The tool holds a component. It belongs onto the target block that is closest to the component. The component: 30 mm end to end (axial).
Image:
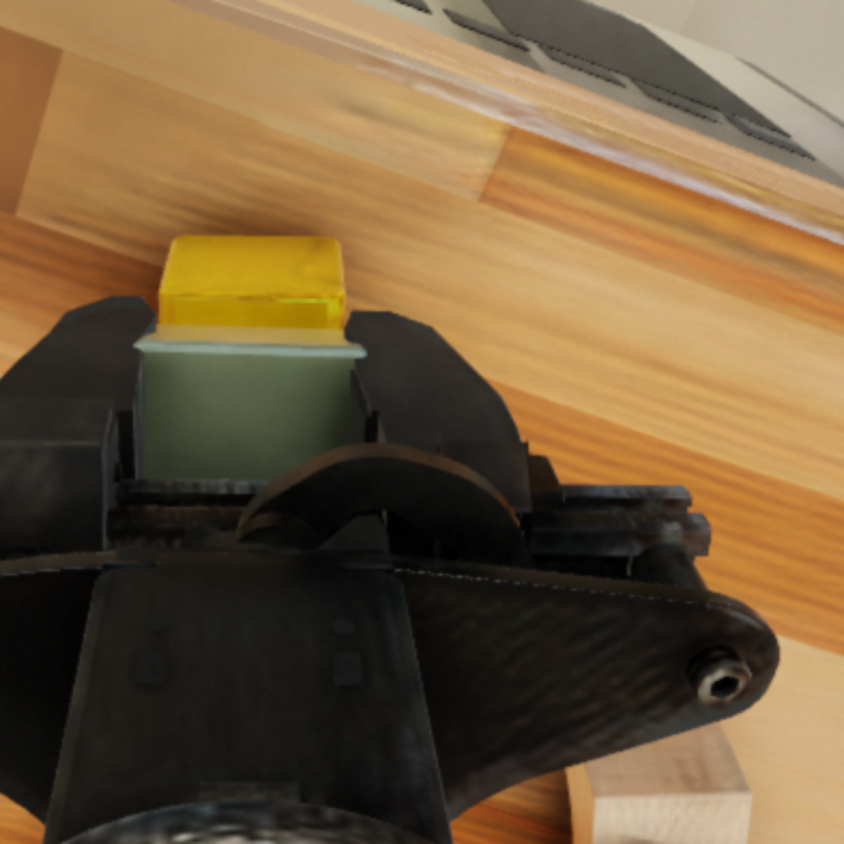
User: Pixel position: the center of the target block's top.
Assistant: [251, 382]
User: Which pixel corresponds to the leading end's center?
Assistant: [249, 425]
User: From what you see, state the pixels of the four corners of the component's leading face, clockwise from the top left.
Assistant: [152, 323], [353, 329], [345, 525], [148, 519]
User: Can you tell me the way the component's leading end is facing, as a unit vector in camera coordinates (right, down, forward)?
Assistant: [0.01, -0.13, 0.99]
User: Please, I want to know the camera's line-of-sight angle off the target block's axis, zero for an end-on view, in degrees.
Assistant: 25.0°
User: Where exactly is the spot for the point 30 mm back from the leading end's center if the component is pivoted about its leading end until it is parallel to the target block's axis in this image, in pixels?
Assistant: [242, 531]
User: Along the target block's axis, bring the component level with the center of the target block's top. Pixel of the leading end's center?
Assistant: [252, 383]
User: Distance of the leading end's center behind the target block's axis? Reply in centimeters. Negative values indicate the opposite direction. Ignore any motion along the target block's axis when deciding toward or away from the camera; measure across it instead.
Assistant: 0.01
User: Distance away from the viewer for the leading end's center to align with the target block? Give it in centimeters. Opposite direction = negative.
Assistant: -0.01
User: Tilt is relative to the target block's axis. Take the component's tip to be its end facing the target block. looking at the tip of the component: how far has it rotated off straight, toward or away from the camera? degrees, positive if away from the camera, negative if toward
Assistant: +18.3°
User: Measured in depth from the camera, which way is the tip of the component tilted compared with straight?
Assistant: Away from the camera
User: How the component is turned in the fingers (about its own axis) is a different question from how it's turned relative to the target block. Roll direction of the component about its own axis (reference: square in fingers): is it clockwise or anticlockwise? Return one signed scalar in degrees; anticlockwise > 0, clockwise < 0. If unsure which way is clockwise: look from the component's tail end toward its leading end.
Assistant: -1.0
